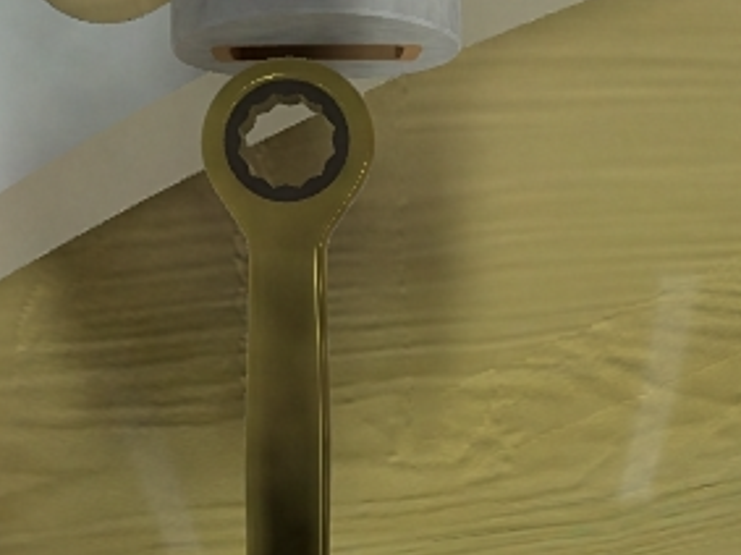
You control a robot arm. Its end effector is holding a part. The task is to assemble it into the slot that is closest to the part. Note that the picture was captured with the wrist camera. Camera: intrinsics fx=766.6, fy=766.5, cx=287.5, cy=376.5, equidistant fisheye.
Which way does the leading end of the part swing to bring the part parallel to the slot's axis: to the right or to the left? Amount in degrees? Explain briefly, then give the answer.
Leading end at [288, 61]
50 mm back along its center line: [287, 446]
If it were straight, that would be at [291, 444]
The difference has a component of 3.7 px to the left
At about 7.6 px/mm, that's 3.7 / 7.6 = 0.5 mm
Its rear end leans asin(0.5 / 50) = 1° that way, so its leading end points to the right
Answer: 1 deg left
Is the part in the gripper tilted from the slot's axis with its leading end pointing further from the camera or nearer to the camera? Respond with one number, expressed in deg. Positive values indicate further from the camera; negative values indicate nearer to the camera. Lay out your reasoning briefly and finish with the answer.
If it were straight, the part would be seen about 77° from end-on
It's seen about 76° from end-on
Its rear end leans 77 - 76 = 1° nearer to the camera, so its leading end points further from the camera
Answer: +1
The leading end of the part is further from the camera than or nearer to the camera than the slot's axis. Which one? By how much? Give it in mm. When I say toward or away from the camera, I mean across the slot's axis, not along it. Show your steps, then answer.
Leading end at [288, 61], slot at [316, 52]
Gap along the axis ≈ 1.7 mm
Pushed straight in, it lands at [288, 48]
Its miss has a component of 4.5 px nearer to the camera
Scale that way ≈ 1.81 px/mm
Offset = 4.5 / 1.81 = 2.5 mm
Answer: 2.5 mm nearer
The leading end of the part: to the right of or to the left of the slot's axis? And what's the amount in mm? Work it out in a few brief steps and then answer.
Leading end at [288, 61], slot at [316, 52]
Gap along the axis ≈ 1.7 mm
Pushed straight in, it lands at [288, 48]
Its miss has a component of 28.0 px to the left
Scale that way ≈ 7.75 px/mm
Offset = 28.0 / 7.75 = 3.6 mm
Answer: 3.6 mm left
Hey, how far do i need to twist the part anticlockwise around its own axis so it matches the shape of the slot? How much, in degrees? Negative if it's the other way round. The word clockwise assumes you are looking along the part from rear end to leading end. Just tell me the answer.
-2
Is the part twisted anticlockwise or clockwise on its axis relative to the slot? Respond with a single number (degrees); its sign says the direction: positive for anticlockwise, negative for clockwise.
+2
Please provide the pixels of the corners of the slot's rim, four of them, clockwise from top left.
[226, 46], [406, 45], [399, 60], [233, 60]
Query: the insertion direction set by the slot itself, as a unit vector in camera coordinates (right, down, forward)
[-0.01, -0.98, -0.18]
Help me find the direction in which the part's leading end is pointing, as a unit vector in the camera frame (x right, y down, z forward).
[0.00, -0.99, -0.16]
